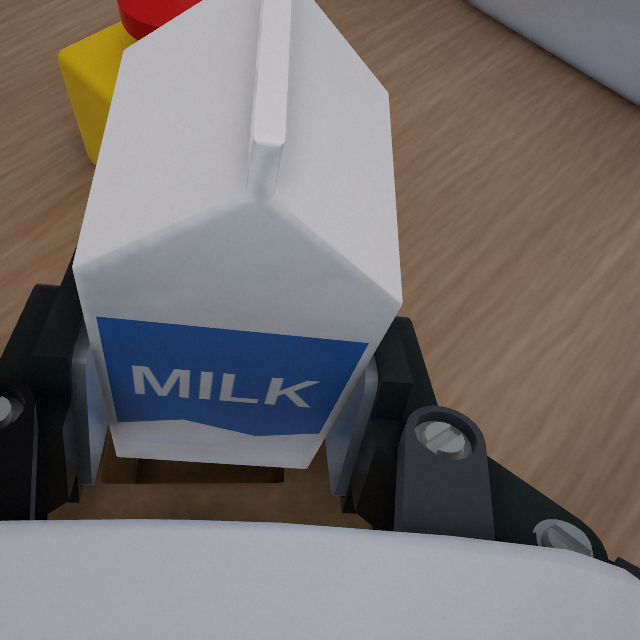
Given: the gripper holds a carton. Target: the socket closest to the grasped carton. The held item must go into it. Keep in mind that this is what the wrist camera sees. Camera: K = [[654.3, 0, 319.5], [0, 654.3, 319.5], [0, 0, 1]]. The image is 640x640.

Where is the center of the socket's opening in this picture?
(200, 398)
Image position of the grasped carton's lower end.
(221, 377)
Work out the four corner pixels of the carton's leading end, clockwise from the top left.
(143, 293), (310, 310), (307, 470), (115, 458)
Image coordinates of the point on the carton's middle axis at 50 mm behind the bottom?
(239, 256)
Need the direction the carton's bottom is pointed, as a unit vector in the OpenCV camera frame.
[-0.19, 0.49, 0.85]
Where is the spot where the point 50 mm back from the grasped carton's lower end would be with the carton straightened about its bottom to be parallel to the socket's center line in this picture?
(204, 246)
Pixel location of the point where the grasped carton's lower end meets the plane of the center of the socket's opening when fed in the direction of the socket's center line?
(224, 399)
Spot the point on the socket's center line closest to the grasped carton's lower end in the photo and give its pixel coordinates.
(196, 376)
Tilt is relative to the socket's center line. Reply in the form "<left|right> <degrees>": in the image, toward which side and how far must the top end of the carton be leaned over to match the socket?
left 6
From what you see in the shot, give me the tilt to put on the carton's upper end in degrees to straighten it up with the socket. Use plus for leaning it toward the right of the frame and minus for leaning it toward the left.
-6°
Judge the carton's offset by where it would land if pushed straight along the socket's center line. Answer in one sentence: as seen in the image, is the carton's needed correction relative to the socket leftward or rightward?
Its needed correction is leftward.
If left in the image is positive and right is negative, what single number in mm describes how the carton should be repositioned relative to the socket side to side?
+6 mm
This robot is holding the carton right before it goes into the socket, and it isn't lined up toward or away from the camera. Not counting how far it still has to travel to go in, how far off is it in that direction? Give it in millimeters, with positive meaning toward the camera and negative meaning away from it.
+2 mm
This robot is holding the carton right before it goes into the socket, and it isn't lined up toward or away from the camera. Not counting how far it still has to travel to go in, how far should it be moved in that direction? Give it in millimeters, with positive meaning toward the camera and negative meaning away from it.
-2 mm
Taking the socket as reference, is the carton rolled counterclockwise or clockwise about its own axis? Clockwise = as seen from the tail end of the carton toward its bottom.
clockwise
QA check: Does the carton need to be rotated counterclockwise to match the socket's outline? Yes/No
Yes
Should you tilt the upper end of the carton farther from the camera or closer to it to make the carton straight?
farther
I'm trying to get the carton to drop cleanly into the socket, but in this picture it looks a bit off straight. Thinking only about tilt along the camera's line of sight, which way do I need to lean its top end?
Away from the camera
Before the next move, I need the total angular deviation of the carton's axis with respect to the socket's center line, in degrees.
7 degrees
